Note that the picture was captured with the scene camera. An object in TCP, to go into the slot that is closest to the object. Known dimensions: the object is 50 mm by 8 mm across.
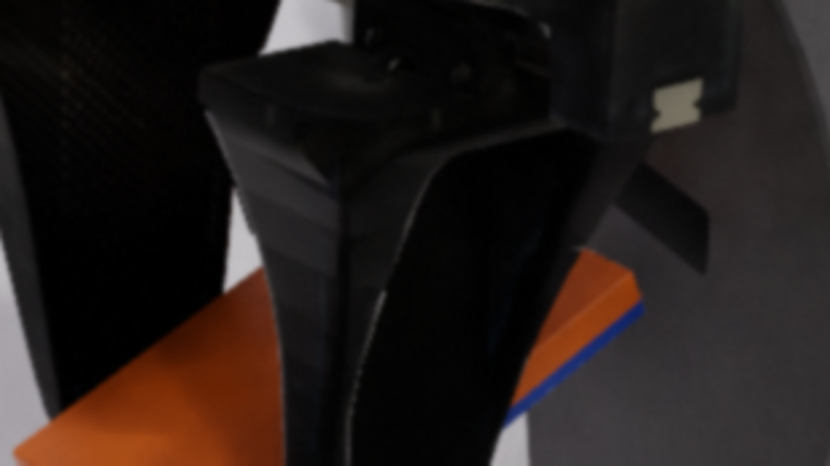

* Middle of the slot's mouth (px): (600, 160)
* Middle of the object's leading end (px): (521, 232)
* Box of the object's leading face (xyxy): [402, 156, 649, 314]
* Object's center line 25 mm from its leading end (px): (387, 336)
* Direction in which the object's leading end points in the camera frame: [0.68, -0.52, 0.52]
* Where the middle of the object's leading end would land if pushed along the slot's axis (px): (603, 205)
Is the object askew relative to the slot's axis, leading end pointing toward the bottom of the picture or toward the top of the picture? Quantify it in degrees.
18° up
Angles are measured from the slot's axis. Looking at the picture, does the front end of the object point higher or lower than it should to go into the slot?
higher
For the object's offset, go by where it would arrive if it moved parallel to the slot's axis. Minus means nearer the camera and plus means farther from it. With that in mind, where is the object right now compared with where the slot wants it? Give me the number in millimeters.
+3 mm
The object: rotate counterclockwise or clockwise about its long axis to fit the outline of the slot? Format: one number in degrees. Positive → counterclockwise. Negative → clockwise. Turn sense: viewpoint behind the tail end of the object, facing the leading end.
-5
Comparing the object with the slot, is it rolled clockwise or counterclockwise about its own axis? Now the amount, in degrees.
5° counterclockwise
